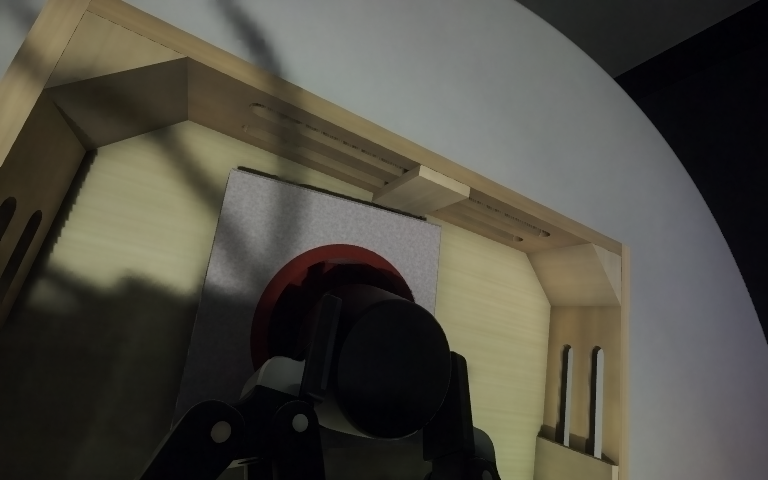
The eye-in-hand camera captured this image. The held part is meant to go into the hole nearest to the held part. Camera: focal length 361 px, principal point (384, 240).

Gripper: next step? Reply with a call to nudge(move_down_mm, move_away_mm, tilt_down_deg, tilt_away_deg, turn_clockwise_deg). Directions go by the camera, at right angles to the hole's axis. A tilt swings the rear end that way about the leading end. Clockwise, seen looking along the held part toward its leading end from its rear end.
nudge(-7.9, -7.6, 0, 1, 0)
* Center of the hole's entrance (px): (344, 332)
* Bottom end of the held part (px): (356, 354)
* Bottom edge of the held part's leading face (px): (338, 430)
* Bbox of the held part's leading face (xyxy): [286, 284, 416, 429]
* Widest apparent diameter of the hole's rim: 155 px
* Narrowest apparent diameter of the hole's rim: 139 px
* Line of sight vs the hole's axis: 22°
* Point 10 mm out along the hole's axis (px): (353, 333)
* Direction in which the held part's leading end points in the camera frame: [-0.45, 0.15, 0.88]
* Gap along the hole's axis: 0.002 m
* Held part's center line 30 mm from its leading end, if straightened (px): (389, 364)
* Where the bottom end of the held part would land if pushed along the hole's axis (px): (355, 353)
